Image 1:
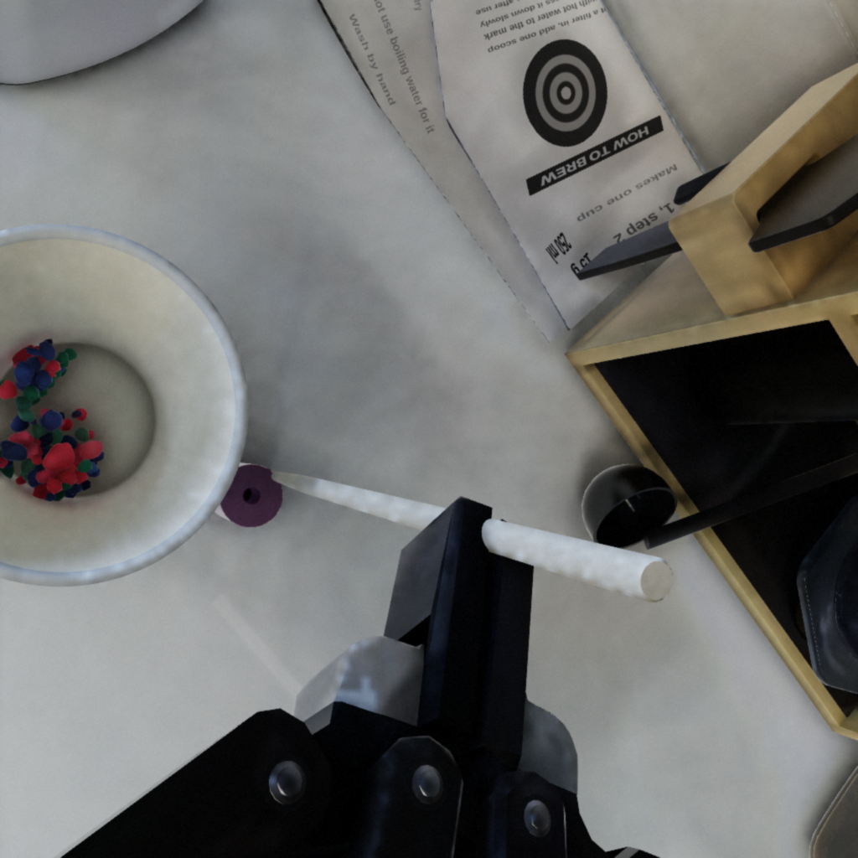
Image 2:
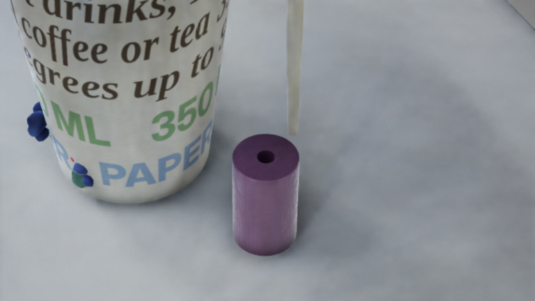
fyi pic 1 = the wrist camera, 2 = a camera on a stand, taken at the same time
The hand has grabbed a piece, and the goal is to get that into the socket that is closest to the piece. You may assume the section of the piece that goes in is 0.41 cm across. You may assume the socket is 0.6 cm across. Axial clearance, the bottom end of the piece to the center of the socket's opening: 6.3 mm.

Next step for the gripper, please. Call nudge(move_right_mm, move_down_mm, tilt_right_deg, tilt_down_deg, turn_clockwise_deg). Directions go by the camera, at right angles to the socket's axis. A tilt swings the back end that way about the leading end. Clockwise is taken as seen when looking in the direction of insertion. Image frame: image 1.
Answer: nudge(-7.2, 7.1, 0, -1, 0)
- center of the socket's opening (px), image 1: (251, 495)
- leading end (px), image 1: (275, 476)
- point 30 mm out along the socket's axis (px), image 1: (268, 500)
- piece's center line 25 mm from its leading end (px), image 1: (290, 480)
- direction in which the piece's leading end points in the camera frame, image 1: [-0.37, 0.00, 0.93]
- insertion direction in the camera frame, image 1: [-0.37, 0.02, 0.93]
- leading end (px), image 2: (292, 133)
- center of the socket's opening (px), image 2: (265, 156)
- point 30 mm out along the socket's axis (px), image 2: (267, 90)
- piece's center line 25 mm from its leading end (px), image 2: (293, 78)
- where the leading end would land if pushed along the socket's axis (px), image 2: (291, 146)
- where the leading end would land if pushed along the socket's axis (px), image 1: (272, 475)
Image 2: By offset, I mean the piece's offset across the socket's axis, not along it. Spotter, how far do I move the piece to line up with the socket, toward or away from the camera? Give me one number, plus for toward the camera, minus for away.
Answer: +5.2 mm
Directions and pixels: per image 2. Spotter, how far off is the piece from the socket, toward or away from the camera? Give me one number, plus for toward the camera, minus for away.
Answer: -5.2 mm
